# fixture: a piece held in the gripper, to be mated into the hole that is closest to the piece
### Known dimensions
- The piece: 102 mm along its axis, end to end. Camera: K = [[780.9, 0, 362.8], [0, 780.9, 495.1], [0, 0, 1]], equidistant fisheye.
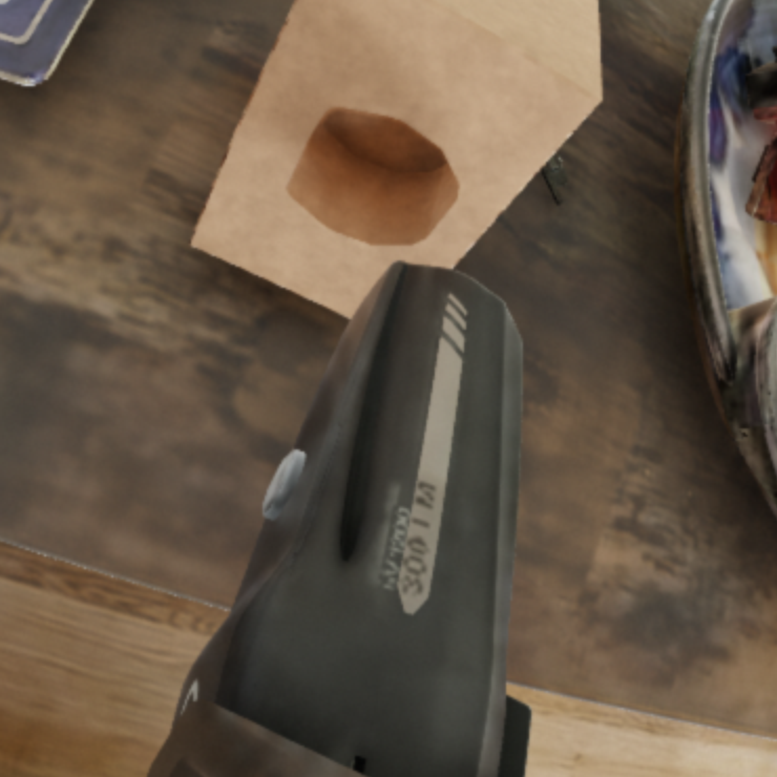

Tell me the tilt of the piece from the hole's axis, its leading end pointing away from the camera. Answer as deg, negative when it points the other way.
6
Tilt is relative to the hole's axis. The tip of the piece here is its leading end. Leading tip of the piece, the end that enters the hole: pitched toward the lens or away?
Away
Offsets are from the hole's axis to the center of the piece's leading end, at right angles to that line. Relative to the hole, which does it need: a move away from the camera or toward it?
toward
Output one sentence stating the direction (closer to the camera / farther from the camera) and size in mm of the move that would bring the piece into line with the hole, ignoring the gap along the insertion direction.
Move it 2 mm closer to the camera.
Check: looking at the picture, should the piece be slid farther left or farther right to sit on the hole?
Farther left
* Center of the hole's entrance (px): (369, 181)
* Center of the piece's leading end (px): (429, 326)
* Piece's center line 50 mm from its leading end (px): (372, 596)
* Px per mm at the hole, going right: 5.4
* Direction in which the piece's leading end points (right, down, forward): [0.19, -0.80, 0.57]
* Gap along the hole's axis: 30 mm
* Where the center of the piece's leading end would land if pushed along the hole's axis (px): (454, 212)
